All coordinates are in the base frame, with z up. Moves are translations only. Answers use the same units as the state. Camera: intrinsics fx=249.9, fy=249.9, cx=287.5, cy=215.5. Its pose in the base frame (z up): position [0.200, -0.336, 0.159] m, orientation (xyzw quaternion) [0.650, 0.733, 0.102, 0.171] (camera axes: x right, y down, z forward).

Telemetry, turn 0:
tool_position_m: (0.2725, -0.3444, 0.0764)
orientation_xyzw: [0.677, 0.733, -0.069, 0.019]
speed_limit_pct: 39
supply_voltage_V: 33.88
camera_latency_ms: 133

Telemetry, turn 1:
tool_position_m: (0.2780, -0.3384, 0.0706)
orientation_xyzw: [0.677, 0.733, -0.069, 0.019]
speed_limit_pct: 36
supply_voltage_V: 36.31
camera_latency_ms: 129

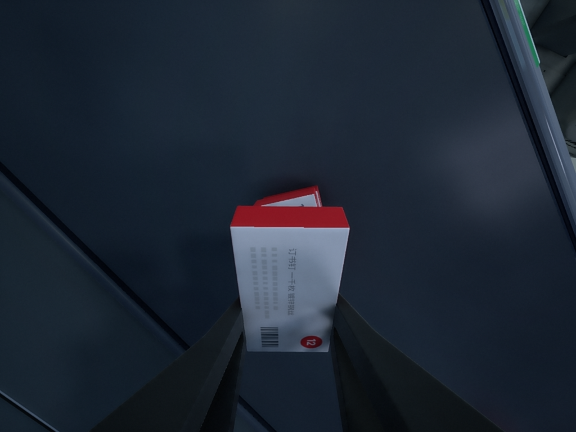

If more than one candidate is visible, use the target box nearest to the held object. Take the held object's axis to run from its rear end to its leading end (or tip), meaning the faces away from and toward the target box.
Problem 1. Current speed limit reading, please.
36%
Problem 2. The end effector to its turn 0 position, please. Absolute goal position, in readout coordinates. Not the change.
(0.2725, -0.3444, 0.0764)
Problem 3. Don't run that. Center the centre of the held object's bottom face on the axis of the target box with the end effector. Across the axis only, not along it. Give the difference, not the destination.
(0.0140, 0.0016, 0.0000)
